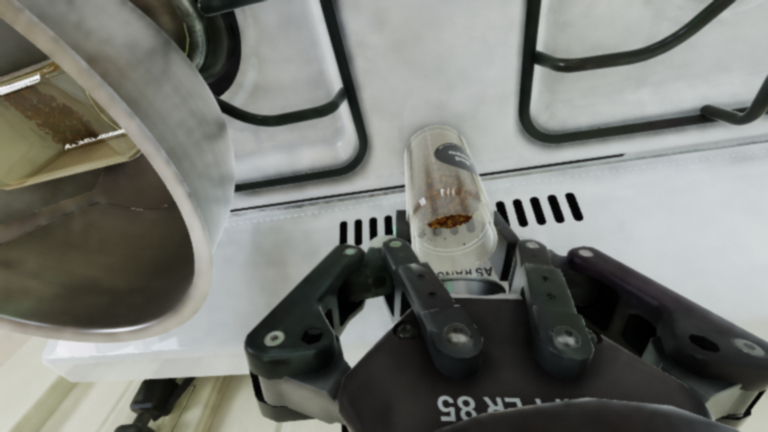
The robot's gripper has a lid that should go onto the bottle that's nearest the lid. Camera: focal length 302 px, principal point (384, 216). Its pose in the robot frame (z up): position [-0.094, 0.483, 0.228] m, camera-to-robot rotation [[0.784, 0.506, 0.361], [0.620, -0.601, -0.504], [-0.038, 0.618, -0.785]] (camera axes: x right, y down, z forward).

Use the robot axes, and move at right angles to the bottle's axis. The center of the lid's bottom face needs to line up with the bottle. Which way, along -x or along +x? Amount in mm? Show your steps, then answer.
Move right ≈ 4.4 mm, along [0.59, 0.80, 0.00]
Move farther from the camera ≈ -19.8 mm, along [0.80, -0.59, 0.00]
x: 4.4 × 0.59 + -19.8 × 0.8 = -13.2 mm
Answer: -x, 13.2 mm
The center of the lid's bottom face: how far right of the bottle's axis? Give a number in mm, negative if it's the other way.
-4.4
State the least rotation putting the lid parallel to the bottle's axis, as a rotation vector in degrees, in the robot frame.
[-10, -9, 0]
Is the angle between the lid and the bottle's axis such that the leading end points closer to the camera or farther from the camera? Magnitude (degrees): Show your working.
Leading end at (454, 296)
10 mm back along its center line: (456, 317)
If it were straight, that would be at (457, 315)
The difference has a component of 3.0 px farther from the camera
At about 1.3 px/mm, that's 3.0 / 1.3 = 2.3 mm
Its back end leans asin(2.3 / 10) = 13° that way, so its leading end points closer to the camera
Answer: Closer, 13°
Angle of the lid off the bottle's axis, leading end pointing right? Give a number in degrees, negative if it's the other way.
3
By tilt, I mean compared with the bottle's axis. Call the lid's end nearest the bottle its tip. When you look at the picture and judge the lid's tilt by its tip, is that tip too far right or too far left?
The tip is too far right.
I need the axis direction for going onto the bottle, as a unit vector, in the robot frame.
[0.00, 0.00, -1.00]
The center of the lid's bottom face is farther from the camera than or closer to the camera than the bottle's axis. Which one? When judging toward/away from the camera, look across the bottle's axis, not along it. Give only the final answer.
Farther
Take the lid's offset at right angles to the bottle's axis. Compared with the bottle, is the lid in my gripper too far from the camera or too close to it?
It's too far from the camera.
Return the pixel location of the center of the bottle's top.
(454, 244)
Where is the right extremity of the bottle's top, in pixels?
(498, 237)
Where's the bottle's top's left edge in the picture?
(412, 251)
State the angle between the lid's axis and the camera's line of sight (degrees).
67°
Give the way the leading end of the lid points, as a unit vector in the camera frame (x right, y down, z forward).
[0.03, -0.79, 0.62]
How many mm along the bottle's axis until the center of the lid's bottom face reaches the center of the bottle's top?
13.8 mm
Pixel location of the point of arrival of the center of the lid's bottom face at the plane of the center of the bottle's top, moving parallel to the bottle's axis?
(450, 274)
